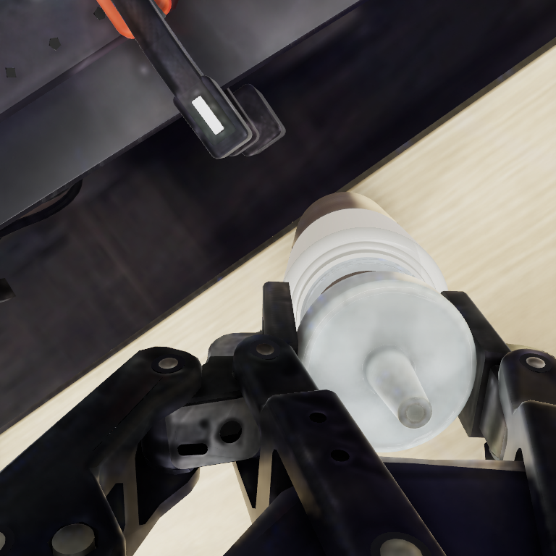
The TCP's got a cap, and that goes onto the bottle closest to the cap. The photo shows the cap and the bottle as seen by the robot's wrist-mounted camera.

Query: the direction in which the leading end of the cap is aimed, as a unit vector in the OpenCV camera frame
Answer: [-0.05, -0.19, 0.98]

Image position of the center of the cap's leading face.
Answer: (378, 354)

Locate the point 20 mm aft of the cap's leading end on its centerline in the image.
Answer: (398, 385)

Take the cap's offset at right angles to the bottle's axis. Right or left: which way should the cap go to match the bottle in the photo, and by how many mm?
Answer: Left, 0.8 mm

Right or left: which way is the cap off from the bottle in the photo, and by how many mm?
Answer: Right, 0.8 mm

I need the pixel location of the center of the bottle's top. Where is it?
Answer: (367, 327)

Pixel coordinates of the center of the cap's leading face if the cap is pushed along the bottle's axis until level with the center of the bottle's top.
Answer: (371, 331)

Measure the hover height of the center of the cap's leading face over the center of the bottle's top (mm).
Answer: 18.2

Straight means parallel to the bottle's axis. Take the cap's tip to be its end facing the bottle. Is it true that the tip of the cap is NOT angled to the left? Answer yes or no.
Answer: no

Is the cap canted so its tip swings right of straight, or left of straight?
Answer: Left

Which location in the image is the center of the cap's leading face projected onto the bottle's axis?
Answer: (373, 349)

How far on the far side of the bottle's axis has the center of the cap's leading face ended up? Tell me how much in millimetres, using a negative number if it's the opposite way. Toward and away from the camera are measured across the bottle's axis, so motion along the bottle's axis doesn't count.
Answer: 1.5
